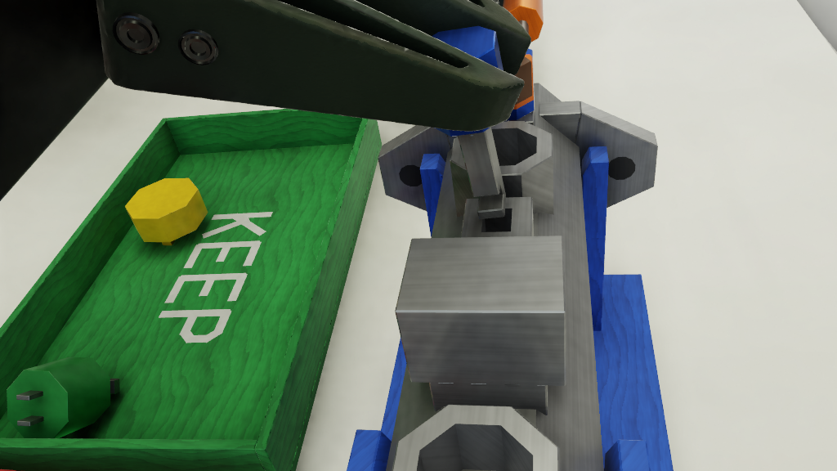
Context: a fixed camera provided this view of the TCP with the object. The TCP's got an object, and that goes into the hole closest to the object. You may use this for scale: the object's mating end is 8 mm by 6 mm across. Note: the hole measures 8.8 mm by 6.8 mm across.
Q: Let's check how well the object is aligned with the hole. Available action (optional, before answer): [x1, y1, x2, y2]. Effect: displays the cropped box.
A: [390, 70, 580, 260]
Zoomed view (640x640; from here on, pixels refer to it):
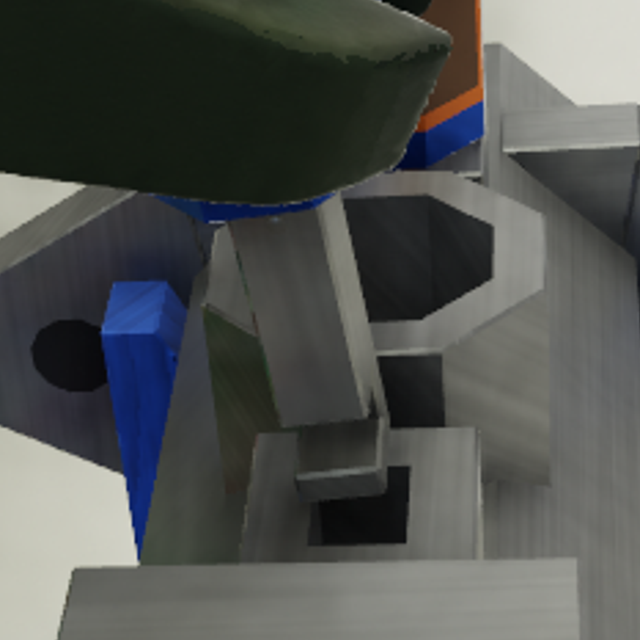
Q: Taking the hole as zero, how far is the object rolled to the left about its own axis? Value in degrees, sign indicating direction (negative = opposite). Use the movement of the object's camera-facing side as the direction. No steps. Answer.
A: 0
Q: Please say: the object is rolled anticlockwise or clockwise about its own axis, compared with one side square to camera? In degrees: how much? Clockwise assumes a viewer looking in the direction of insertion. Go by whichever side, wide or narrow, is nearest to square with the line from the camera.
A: clockwise, 12 degrees
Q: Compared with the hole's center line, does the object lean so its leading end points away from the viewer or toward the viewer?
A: away
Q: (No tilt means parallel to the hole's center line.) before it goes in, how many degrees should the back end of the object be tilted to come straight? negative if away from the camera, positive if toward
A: -3°
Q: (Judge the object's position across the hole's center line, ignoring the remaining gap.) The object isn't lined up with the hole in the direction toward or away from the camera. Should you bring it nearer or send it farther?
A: Nearer
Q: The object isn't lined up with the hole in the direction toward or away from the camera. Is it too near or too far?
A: Too far
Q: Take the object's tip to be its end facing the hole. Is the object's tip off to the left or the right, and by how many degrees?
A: The right, 6°
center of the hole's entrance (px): (359, 505)
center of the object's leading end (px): (345, 462)
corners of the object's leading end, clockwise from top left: (307, 430), (390, 420), (386, 496), (299, 505)
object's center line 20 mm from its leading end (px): (290, 228)
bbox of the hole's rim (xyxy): [306, 465, 411, 546]
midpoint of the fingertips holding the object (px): (396, 7)
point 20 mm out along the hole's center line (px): (339, 256)
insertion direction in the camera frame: [0.14, 0.77, 0.62]
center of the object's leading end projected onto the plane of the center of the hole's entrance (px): (347, 477)
